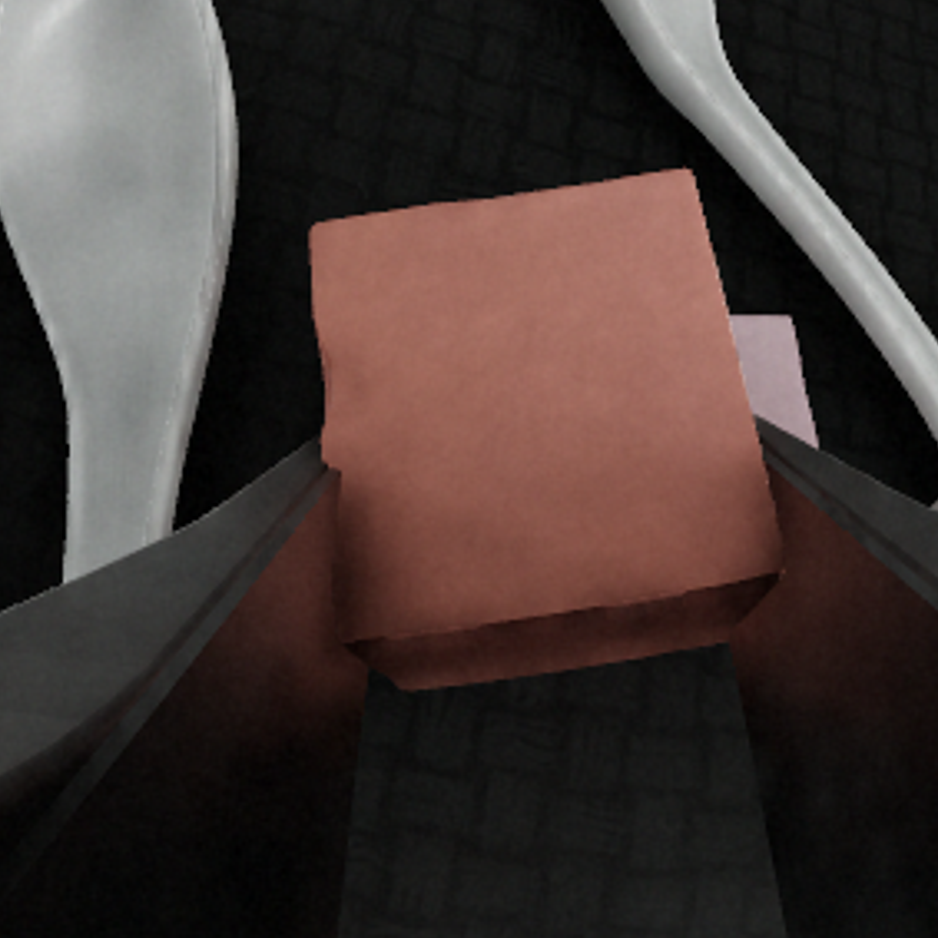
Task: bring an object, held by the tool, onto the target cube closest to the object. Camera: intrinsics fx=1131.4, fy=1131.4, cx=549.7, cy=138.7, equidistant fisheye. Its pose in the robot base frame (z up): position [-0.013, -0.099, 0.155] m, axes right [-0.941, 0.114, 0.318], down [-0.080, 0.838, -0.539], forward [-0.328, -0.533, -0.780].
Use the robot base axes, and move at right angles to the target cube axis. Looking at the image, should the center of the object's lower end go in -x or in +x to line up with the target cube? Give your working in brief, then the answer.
Move right ≈ 22.3 mm, along [-0.99, 0.12, 0.00]
Move down in the image ≈ -12.3 mm, along [0.12, 0.99, 0.00]
x: 22.3 × -0.99 + -12.3 × 0.12 = -23.6 mm
Answer: -x
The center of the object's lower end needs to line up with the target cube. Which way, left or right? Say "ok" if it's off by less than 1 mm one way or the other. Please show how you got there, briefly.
Leading end at (543, 498), target cube at (697, 435)
Gap along the axis ≈ 8.8 mm
Pushed straight on, it lands at (518, 520)
Its miss has a component of 182.3 px left
Scale that way ≈ 8.16 px/mm
Offset = 182.3 / 8.16 = 22.3 mm
Answer: right
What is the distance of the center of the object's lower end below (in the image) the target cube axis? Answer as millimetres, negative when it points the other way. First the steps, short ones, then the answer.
Leading end at (543, 498), target cube at (697, 435)
Gap along the axis ≈ 8.8 mm
Pushed straight on, it lands at (518, 520)
Its miss has a component of 100.9 px down in the image
Scale that way ≈ 8.21 px/mm
Offset = 100.9 / 8.21 = 12.3 mm
Answer: 12.3
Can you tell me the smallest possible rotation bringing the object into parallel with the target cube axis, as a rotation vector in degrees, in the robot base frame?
[-2, -20, 0]
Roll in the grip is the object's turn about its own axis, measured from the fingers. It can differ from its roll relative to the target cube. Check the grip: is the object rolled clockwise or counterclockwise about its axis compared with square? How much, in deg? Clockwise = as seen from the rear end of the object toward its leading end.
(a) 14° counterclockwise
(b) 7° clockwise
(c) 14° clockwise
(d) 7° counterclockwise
d
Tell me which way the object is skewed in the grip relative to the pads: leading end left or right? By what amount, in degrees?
right, 3°
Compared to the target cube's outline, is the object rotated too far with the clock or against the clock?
against
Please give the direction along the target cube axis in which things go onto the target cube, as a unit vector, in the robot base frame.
[0.00, 0.00, -1.00]
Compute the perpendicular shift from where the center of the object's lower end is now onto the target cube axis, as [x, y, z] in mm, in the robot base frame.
[-23.7, -9.5, 0.0]
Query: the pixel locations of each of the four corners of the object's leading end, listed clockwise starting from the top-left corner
(367, 362), (669, 317), (739, 640), (401, 693)
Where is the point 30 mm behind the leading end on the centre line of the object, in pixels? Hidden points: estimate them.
(529, 393)
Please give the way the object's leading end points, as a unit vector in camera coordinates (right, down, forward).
[0.03, 0.56, 0.83]
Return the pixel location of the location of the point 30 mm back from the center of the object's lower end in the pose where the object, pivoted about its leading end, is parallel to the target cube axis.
(660, 398)
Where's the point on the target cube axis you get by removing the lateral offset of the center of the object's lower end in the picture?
(730, 410)
